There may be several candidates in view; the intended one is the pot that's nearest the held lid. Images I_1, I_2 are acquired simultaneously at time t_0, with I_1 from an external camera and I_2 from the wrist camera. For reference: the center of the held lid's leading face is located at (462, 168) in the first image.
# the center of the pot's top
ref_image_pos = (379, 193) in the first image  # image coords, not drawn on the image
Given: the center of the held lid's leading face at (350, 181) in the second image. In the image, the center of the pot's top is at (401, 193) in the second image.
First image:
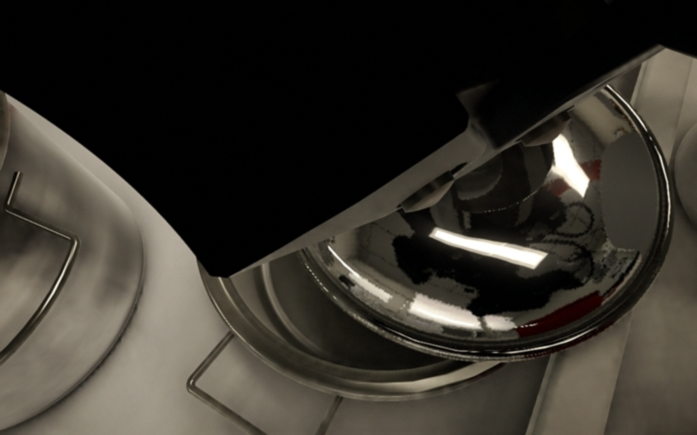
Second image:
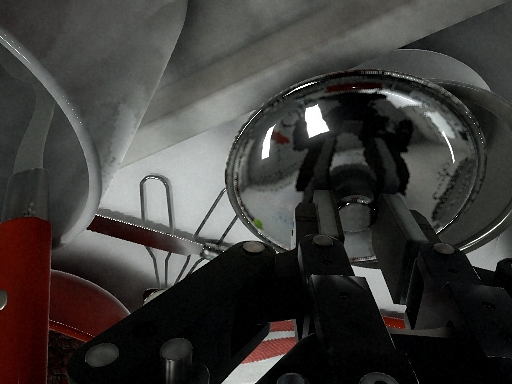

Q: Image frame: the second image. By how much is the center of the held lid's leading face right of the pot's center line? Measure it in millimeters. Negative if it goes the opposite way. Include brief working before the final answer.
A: Leading end at (350, 181), pot at (401, 193)
Gap along the axis ≈ 2.6 mm
Pushed straight on, it lands at (350, 176)
Its miss has a component of 48.3 px left
Scale that way ≈ 2.67 px/mm
Offset = 48.3 / 2.67 = 18.1 mm
=> -18.1
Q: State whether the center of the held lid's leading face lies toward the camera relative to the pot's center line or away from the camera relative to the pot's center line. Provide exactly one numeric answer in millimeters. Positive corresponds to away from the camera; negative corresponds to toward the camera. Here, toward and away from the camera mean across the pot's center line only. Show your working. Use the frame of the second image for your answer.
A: The second image: leading end at (350, 181), pot at (401, 193)
The first image: leading end at (462, 168), pot at (379, 193)
Let g be the gap along the axis, d the offset away from the second image's camera, and s the offset to the right in the second image
s ≈ -18.1 mm
In the second image it looks -8.1 mm out along the axis: 0.7 g + 0.71 d + 0.05 s = -8.1
In the first image it looks 21.5 mm across the axis (right is positive): -0.76 d - 0.65 s = 21.5
Solving: g = 2.7 mm, d = -12.8 mm
=> -12.8
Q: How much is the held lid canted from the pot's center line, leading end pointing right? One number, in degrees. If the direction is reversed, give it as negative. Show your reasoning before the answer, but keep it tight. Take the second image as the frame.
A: Leading end at (350, 181)
10 mm back along its center line: (352, 199)
If it were straight, that would be at (352, 199)
The difference has a component of 0.7 px right
At about 2.81 px/mm, that's 0.7 / 2.81 = 0.2 mm
Its tail end leans asin(0.2 / 10) = 1° that way, so its leading end points left
=> -1
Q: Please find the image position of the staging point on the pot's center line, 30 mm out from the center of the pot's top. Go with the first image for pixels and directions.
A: (378, 114)
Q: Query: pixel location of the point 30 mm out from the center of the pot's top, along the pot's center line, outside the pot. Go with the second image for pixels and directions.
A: (413, 254)
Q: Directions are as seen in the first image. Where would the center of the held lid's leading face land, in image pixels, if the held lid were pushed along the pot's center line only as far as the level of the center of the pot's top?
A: (461, 173)
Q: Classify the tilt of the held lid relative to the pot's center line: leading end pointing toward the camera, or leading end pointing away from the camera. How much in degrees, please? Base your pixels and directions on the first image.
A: away, 1 degree
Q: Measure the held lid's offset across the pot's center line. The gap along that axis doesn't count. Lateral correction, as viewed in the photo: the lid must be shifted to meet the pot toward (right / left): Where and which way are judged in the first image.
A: Left
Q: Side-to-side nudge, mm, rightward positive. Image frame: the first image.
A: -20.1 mm
